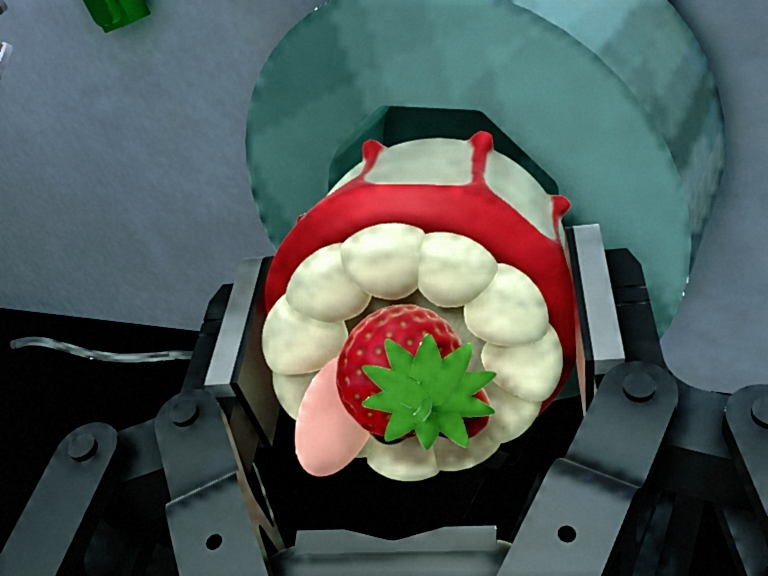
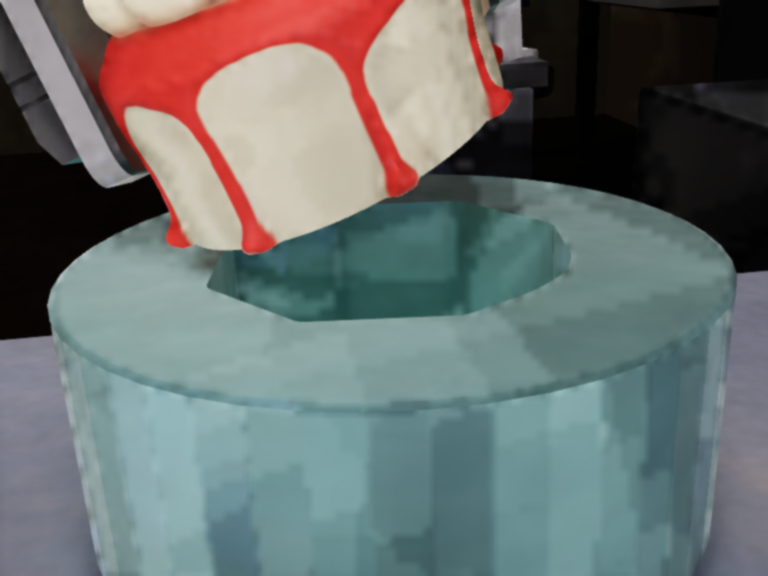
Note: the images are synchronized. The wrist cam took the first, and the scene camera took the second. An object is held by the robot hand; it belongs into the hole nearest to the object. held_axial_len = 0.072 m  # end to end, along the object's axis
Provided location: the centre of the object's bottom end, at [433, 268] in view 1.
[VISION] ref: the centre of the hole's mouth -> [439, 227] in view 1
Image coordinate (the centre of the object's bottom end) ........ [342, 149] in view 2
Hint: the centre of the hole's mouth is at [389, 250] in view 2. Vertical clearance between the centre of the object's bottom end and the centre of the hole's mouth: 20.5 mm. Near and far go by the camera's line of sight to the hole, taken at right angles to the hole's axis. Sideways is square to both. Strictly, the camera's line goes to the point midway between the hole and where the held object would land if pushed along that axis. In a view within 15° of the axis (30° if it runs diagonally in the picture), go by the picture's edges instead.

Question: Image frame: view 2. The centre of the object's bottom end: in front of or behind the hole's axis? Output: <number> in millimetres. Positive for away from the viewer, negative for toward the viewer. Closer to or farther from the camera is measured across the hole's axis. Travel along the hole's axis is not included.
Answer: -1.6
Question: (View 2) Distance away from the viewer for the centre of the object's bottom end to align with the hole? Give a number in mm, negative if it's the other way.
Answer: 1.6
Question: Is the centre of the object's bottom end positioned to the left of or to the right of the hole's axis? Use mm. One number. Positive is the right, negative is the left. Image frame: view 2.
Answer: -7.9
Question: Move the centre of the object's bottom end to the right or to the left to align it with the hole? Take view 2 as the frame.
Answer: right
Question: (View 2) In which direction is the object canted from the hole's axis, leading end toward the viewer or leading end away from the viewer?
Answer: away
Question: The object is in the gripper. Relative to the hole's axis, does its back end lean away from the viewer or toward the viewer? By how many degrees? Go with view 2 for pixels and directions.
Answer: toward, 8 deg
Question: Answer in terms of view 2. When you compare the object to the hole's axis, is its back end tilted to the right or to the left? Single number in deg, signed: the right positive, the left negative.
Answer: -21
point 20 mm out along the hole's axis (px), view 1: [406, 268]
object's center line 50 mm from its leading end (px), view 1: [409, 391]
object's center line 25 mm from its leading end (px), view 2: [281, 21]
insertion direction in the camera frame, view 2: [0.04, 0.93, 0.36]
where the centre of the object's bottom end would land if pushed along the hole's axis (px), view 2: [348, 254]
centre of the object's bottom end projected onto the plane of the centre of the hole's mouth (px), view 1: [466, 224]
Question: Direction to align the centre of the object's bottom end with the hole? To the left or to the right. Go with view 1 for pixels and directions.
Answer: left
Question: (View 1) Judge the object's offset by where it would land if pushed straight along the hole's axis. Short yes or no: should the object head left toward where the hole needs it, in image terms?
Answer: Yes
